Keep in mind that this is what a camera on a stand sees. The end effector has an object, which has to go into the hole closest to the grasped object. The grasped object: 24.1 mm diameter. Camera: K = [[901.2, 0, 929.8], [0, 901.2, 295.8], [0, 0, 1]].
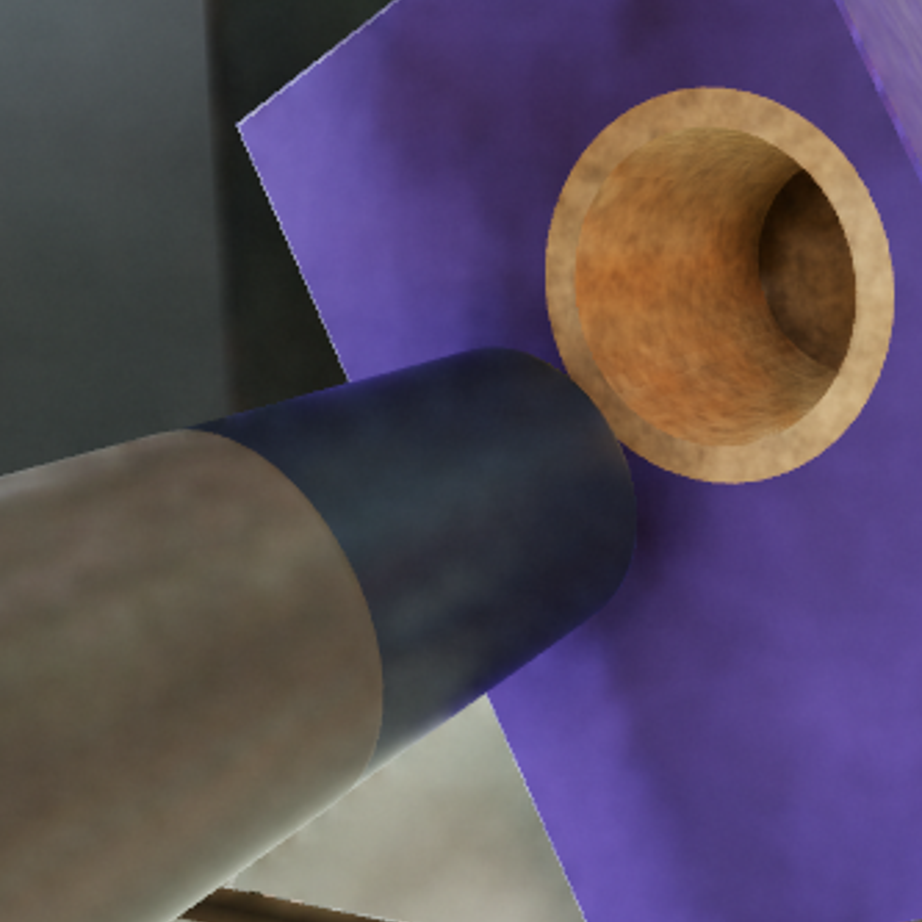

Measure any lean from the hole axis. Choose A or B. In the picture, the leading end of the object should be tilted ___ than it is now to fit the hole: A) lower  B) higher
A

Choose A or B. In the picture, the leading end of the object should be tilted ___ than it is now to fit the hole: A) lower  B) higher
A

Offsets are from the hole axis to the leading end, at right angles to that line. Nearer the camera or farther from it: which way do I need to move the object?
Nearer the camera.

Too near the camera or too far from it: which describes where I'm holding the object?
Too far from it.

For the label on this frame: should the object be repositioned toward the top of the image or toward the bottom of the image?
Top

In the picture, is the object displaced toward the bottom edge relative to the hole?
Yes

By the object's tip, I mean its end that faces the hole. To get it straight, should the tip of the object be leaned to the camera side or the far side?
Lean it 4° to the far side.
